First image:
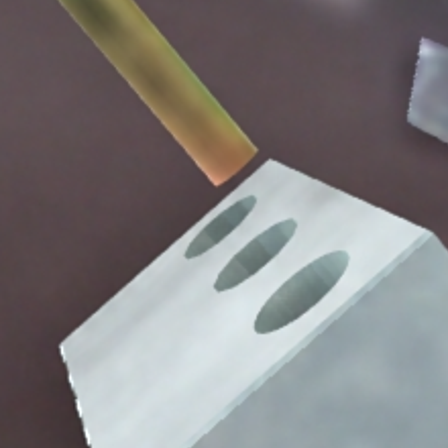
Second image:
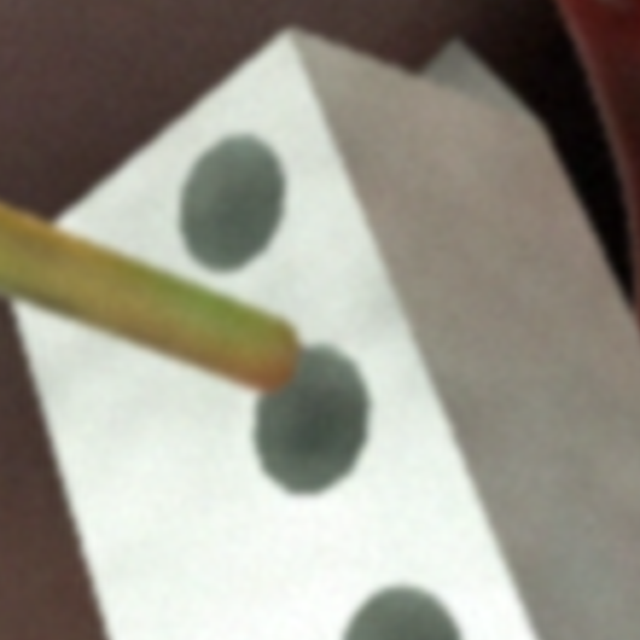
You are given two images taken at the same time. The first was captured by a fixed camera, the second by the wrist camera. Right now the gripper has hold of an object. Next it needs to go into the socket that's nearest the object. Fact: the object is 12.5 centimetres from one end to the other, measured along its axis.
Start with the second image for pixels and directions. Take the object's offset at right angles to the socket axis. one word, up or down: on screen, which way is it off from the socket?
up

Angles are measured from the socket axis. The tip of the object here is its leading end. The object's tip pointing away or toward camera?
toward

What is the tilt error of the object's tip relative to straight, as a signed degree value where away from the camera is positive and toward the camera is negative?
-2°

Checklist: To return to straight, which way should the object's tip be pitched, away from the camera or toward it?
The tip should be pitched 2° away from the camera.

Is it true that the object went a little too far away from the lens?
No

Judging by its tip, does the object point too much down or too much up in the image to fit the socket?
down
